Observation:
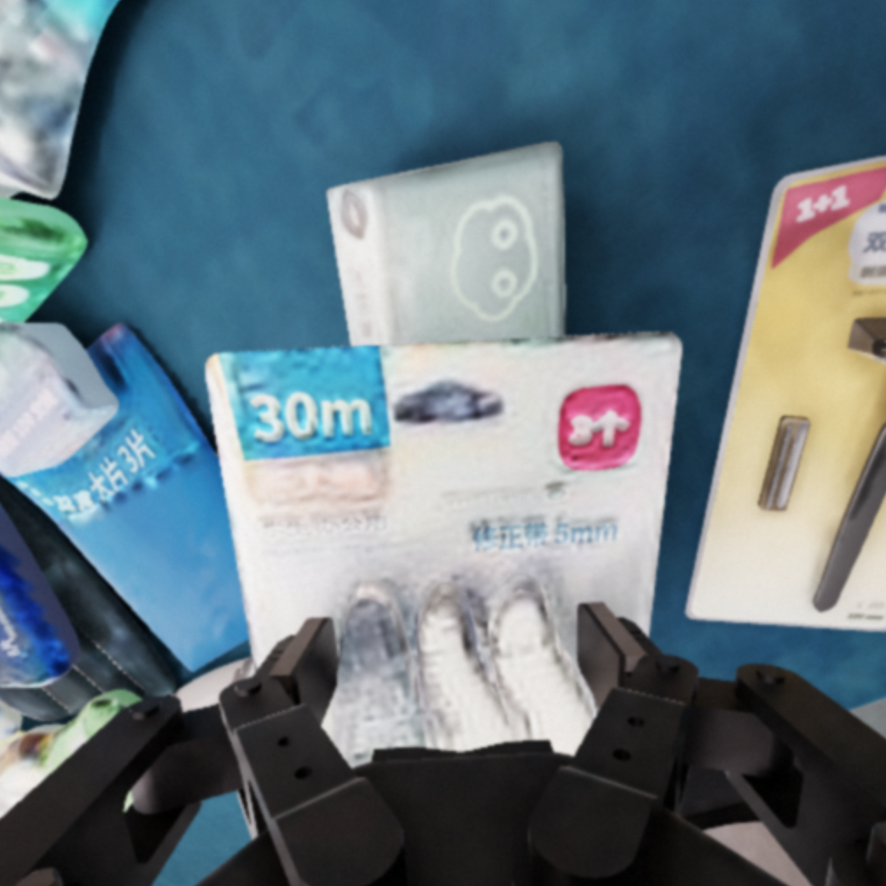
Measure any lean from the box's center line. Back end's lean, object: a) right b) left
a
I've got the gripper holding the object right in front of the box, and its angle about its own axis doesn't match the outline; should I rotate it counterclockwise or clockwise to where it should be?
Rotate it 2° counterclockwise.
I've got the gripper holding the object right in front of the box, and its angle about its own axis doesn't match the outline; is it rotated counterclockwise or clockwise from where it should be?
It's rotated 2° clockwise from where it should be.
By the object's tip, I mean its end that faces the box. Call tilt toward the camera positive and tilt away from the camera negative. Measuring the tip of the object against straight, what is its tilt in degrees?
-10°
